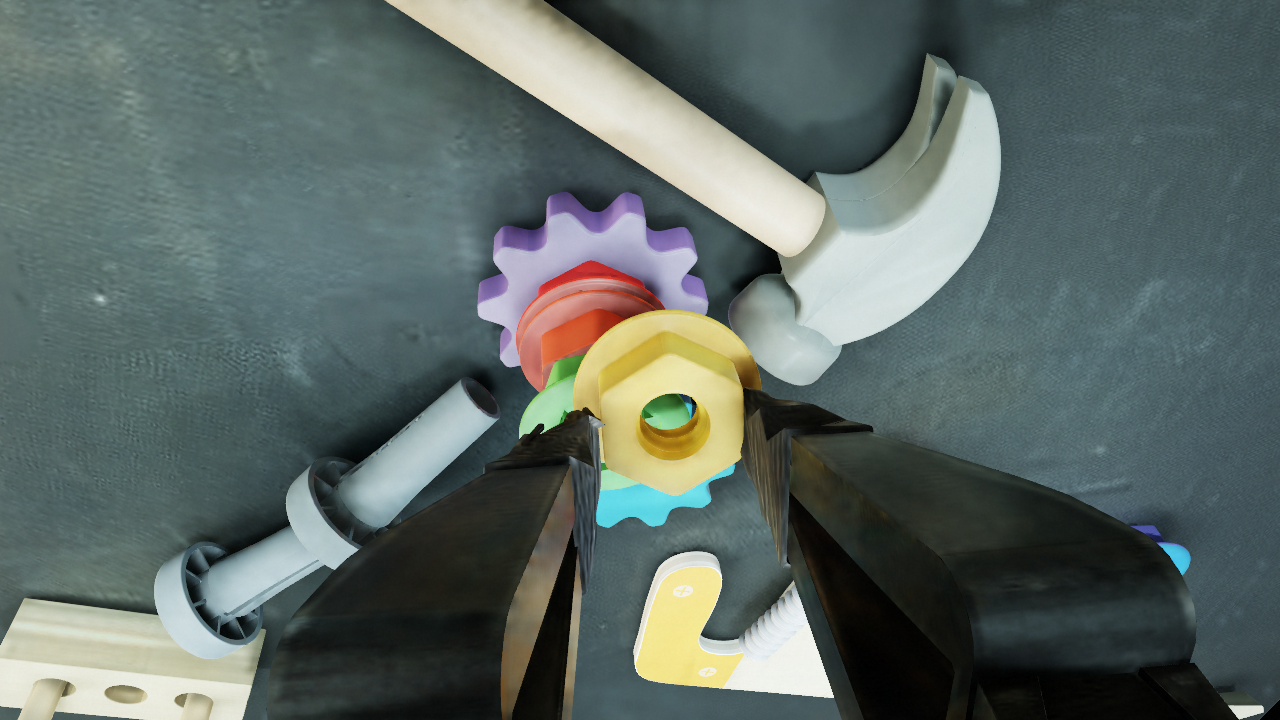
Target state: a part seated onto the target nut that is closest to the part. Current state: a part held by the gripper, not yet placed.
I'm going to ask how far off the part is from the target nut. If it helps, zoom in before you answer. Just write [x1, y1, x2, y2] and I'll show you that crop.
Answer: [360, 40, 860, 540]
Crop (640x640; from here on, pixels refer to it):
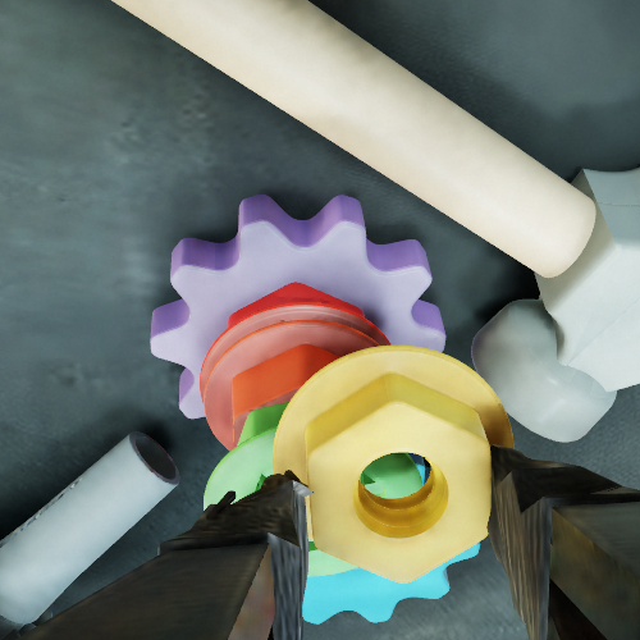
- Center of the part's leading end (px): [393, 456]
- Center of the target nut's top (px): [314, 507]
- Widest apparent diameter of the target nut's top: 221 px
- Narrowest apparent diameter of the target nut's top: 152 px
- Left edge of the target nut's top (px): [204, 522]
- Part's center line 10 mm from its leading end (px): [399, 488]
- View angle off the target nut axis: 47 degrees
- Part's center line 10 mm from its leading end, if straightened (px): [402, 507]
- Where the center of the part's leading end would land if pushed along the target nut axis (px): [387, 426]
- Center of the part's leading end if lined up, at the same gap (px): [317, 539]
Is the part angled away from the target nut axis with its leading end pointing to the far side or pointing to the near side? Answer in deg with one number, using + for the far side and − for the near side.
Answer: 19
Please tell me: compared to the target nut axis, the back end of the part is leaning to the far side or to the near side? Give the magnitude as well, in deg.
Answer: 19 degrees to the near side
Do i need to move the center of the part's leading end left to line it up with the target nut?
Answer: Yes
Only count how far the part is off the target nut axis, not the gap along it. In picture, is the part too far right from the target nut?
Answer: Yes
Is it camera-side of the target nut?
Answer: Yes.
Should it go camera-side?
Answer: No.
